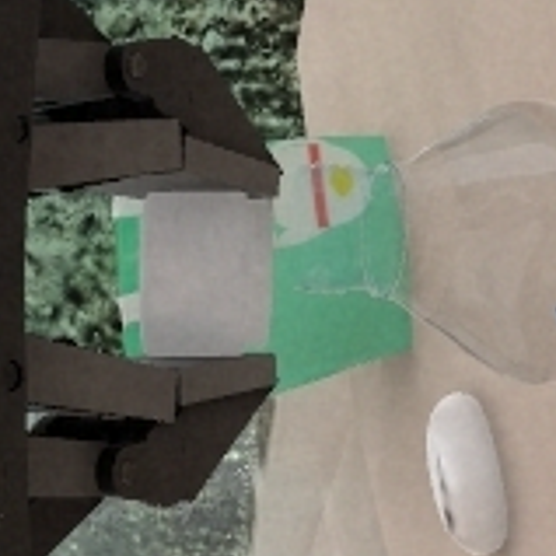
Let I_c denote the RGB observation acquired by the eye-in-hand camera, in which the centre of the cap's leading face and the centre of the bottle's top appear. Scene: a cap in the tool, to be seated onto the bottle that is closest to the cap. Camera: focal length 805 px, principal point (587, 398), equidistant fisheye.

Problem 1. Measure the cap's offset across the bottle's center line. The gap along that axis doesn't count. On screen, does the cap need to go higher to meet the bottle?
Yes
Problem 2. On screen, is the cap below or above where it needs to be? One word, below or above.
below
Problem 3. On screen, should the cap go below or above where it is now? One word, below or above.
above
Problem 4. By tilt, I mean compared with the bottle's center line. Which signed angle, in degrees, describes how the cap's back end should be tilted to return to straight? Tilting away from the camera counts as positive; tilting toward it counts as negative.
-4°
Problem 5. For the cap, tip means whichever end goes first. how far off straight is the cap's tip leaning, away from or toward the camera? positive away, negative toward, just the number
-4°
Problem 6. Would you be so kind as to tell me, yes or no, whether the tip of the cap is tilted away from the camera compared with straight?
No
